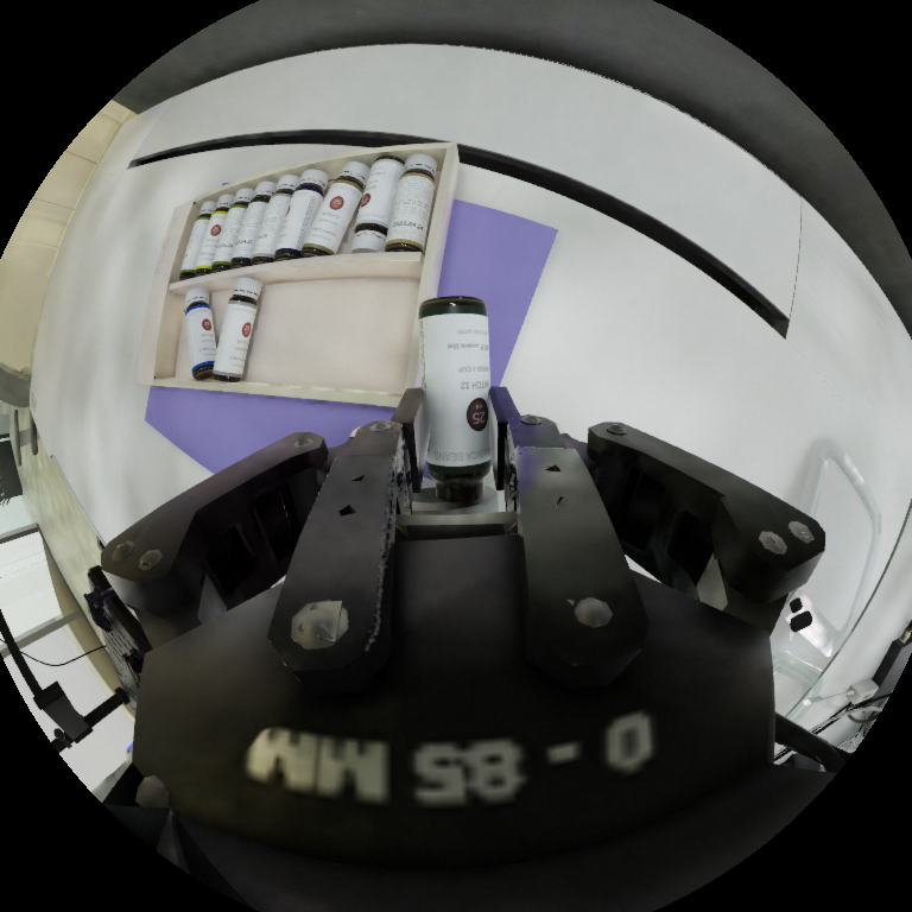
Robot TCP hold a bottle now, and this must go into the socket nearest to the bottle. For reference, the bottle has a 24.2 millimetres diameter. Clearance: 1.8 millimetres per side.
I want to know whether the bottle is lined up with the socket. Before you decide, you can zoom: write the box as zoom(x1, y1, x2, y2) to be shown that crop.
zoom(320, 240, 620, 540)
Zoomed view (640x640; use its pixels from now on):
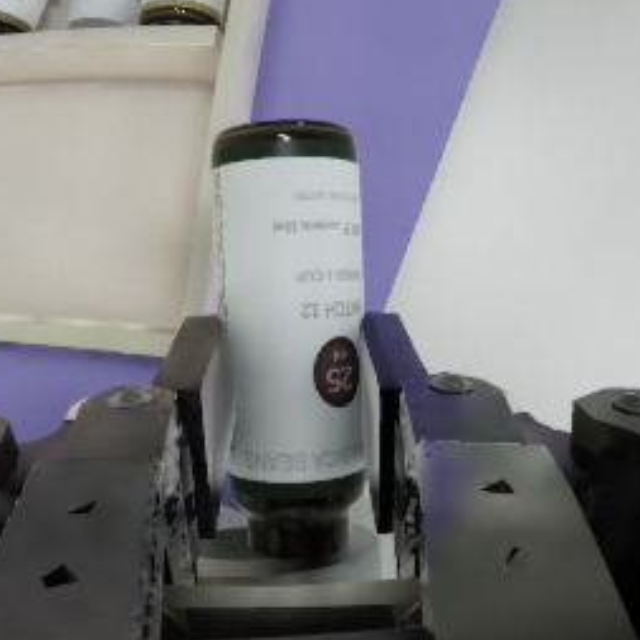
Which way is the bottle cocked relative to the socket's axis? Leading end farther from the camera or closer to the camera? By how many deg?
6.9° farther
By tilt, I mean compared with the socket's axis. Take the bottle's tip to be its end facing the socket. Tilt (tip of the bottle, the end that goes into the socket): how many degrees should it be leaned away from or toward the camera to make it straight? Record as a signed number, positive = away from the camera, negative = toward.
-6.9°
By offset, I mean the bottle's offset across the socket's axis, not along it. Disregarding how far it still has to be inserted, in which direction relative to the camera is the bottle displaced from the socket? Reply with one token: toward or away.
toward
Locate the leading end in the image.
(299, 540)
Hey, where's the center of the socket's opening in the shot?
(253, 541)
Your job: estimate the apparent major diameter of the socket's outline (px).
142
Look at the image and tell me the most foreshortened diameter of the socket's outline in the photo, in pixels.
33
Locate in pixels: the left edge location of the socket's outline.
(183, 544)
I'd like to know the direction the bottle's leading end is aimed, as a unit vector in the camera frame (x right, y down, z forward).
[0.04, 0.97, 0.25]
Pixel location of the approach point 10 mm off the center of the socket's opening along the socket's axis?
(251, 491)
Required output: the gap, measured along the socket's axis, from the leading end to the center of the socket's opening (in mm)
3
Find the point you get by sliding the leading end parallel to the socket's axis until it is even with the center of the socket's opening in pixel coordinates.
(300, 556)
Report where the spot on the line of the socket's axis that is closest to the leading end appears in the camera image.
(253, 527)
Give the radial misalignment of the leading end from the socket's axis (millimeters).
15
